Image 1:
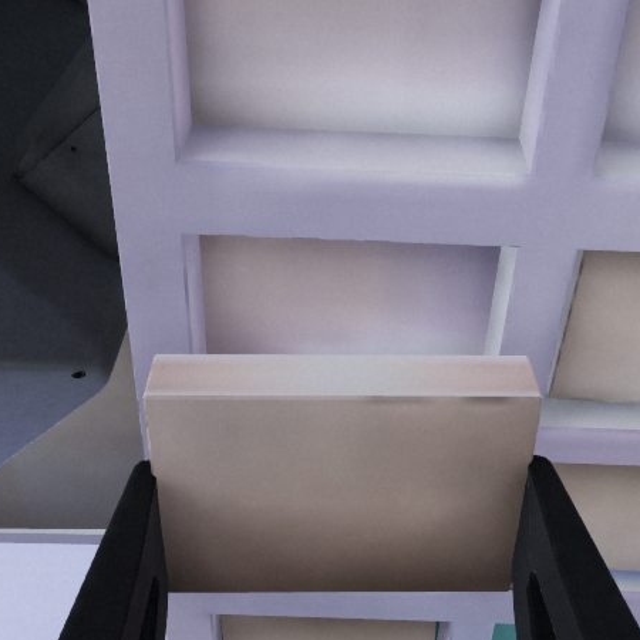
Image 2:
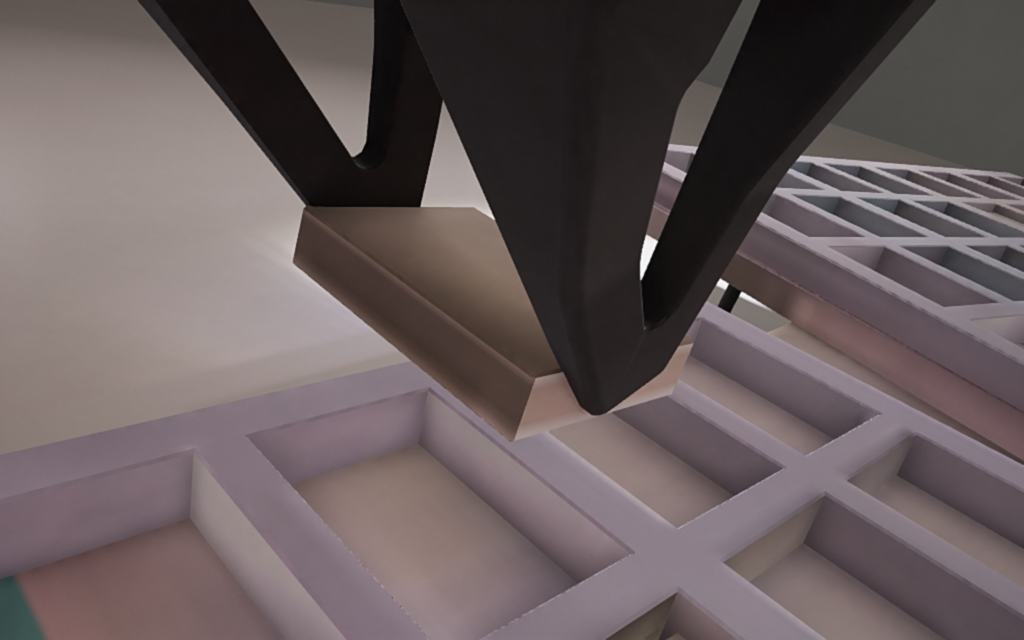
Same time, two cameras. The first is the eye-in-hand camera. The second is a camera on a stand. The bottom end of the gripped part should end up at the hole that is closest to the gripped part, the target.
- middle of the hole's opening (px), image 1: (346, 337)
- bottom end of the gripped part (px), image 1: (340, 455)
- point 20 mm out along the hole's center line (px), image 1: (344, 413)
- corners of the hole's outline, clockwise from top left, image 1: (182, 233), (520, 247), (488, 426), (196, 414)
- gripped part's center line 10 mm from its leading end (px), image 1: (341, 503)
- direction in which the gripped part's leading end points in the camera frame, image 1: [-0.02, -0.51, 0.86]
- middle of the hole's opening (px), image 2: (436, 493)
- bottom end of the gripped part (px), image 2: (479, 328)
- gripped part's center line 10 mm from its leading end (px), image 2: (497, 272)
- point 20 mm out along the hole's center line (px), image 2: (457, 395)
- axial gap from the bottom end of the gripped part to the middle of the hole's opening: 32 mm
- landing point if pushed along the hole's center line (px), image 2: (444, 487)
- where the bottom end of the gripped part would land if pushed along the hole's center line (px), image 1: (343, 326)

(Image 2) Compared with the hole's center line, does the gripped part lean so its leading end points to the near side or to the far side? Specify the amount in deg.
2° to the near side

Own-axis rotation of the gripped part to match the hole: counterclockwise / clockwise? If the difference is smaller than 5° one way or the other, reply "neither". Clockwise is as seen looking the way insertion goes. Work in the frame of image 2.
neither

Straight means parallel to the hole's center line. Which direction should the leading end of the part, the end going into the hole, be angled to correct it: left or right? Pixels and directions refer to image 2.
right

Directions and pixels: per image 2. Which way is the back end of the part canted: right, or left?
It's canted right.

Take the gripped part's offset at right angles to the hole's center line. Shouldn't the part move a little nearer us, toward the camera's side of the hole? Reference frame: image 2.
Yes

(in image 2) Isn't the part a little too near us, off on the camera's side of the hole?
No
